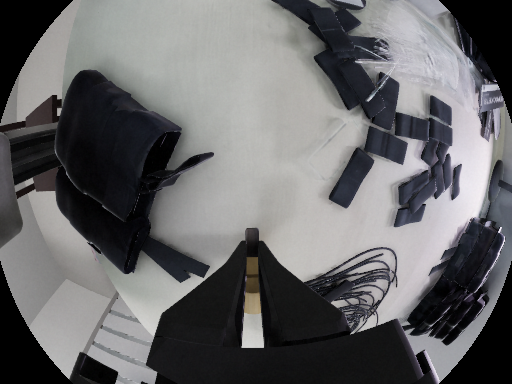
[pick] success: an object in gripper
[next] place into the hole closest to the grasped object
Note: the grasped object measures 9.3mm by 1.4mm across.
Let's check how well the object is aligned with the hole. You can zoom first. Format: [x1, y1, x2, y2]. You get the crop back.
[200, 190, 300, 290]
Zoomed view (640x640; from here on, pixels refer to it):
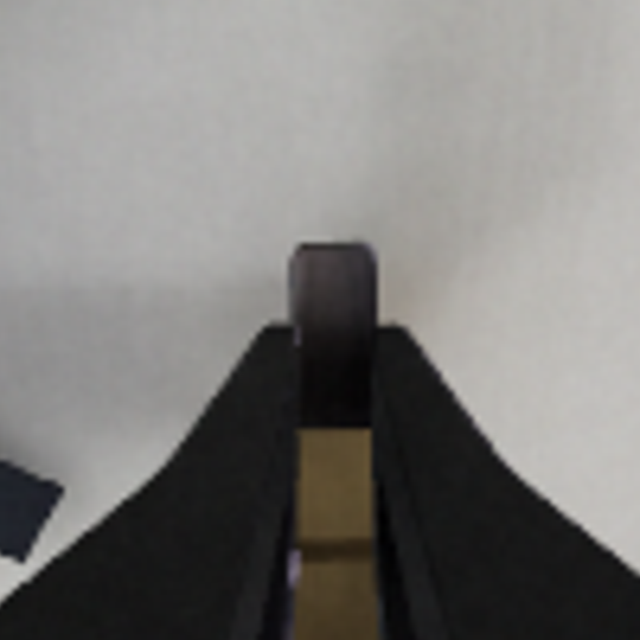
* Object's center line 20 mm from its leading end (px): (330, 245)
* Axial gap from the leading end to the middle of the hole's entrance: 22 mm
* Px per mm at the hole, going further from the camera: 6.2

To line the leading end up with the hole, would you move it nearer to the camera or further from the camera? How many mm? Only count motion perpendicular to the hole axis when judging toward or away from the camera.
Further, 3 mm

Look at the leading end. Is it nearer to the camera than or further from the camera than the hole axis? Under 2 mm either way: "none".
Nearer
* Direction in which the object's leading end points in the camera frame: [0.01, 0.99, 0.14]
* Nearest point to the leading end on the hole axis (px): (335, 408)
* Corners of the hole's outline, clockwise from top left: (290, 540), (387, 538), (388, 559), (289, 561)
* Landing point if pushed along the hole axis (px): (338, 568)
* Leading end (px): (334, 427)

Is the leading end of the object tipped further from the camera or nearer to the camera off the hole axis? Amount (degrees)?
Nearer, 12°

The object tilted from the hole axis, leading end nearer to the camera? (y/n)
Yes

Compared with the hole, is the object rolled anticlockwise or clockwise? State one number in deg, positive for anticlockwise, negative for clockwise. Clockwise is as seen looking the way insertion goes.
-3
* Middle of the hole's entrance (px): (339, 550)

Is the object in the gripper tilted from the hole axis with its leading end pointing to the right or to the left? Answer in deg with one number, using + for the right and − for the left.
0
